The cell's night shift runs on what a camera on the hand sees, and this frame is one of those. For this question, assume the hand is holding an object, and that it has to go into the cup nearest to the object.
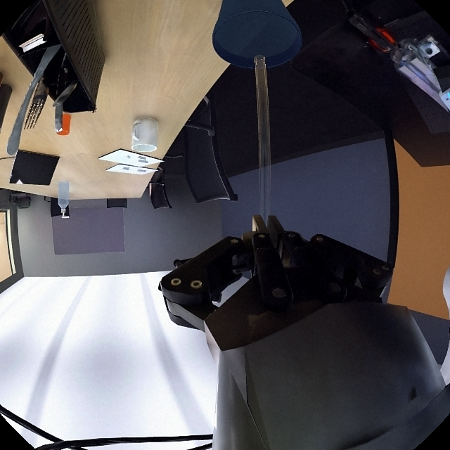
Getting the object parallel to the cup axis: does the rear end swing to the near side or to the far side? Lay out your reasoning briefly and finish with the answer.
Leading end at (259, 57)
50 mm back along its center line: (262, 102)
If it were straight, that would be at (263, 99)
The difference has a component of 3.8 px to the far side
At about 0.58 px/mm, that's 3.8 / 0.58 = 6.6 mm
Its rear end leans asin(6.6 / 50) = 8° that way, so its leading end points to the near side
So: near side
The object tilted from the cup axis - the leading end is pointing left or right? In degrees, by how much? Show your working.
Leading end at (259, 57)
50 mm back along its center line: (262, 102)
If it were straight, that would be at (263, 99)
The difference has a component of 1.3 px left
At about 1.18 px/mm, that's 1.3 / 1.18 = 1.1 mm
Its rear end leans asin(1.1 / 50) = 1° that way, so its leading end points right
So: 1° right
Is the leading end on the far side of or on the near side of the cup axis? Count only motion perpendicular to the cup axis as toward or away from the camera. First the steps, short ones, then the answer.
Leading end at (259, 57), cup at (257, 43)
Gap along the axis ≈ 17.0 mm
Pushed straight in, it lands at (258, 45)
Its miss has a component of 2.5 px to the far side
Scale that way ≈ 0.68 px/mm
Offset = 2.5 / 0.68 = 3.7 mm
So: far side
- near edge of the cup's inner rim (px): (252, 11)
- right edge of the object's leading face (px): (264, 57)
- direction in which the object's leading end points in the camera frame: [-0.01, -0.98, -0.20]
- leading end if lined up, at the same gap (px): (259, 54)
